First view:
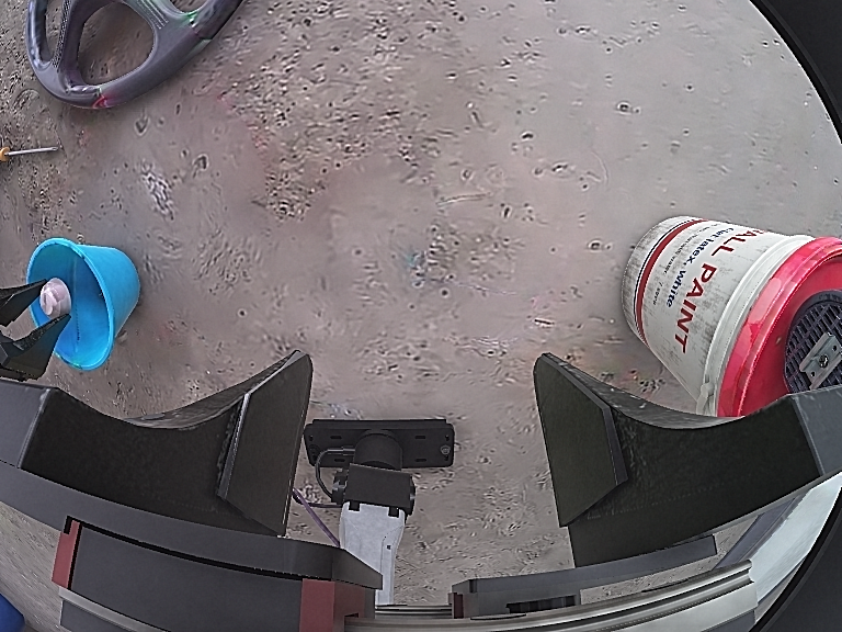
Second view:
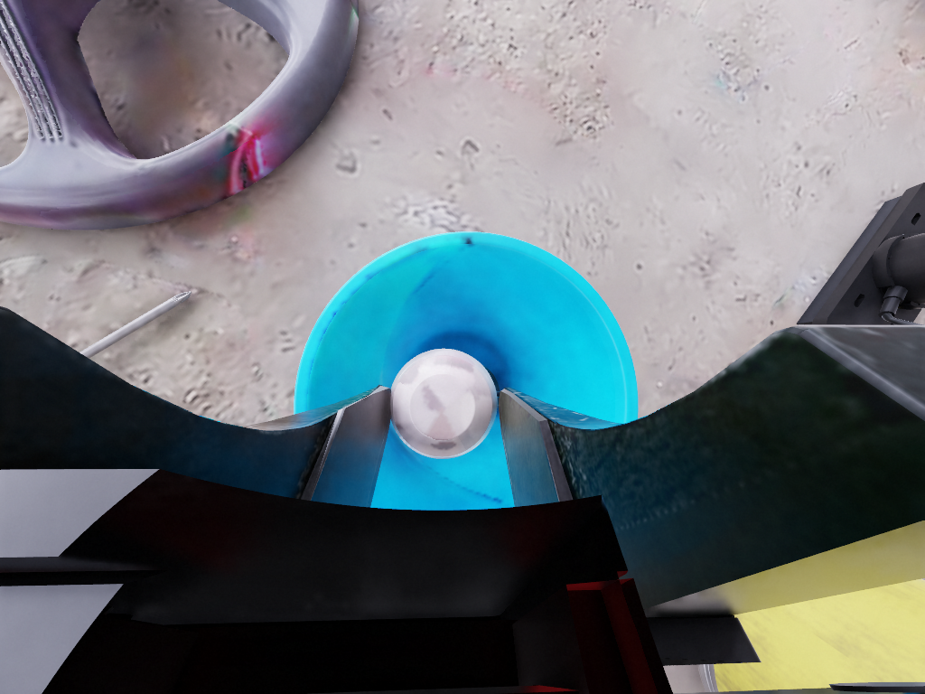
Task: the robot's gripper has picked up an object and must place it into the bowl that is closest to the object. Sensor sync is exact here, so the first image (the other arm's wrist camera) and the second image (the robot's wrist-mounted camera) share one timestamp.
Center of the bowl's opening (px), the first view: x=73, y=303
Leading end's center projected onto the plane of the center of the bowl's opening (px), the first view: x=65, y=295
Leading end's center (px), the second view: x=443, y=402
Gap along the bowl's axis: 13 mm
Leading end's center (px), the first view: x=58, y=298
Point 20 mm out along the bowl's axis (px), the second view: x=479, y=401
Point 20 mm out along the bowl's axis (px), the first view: x=62, y=309
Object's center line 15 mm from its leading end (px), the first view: x=50, y=302
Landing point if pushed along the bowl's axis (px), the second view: x=442, y=399
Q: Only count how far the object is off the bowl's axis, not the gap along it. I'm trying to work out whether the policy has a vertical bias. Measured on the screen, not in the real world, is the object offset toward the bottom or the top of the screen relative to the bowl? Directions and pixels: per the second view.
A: Bottom
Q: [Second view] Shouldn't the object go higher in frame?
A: Yes
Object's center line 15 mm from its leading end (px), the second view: x=442, y=405
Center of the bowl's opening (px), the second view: x=472, y=396
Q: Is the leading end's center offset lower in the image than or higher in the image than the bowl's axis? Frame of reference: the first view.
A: Higher
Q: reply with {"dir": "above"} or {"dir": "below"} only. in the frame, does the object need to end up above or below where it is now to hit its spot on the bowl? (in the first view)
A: {"dir": "below"}
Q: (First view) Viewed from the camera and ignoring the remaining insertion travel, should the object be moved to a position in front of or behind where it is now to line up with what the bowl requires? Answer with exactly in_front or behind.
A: in_front
